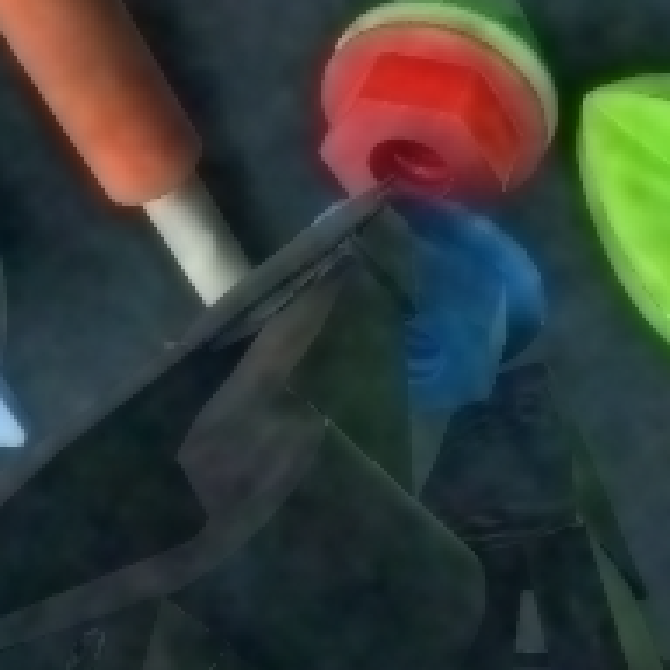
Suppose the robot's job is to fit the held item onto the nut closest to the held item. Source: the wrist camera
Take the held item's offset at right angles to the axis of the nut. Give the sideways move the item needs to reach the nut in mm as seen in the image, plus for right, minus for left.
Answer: -7.3 mm

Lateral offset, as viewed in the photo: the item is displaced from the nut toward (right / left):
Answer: Right

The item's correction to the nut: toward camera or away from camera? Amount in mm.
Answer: Toward camera, 5.3 mm.

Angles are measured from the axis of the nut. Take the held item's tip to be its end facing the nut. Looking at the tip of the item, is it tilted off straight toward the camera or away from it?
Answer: Away

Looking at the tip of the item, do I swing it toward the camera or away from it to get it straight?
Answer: Toward
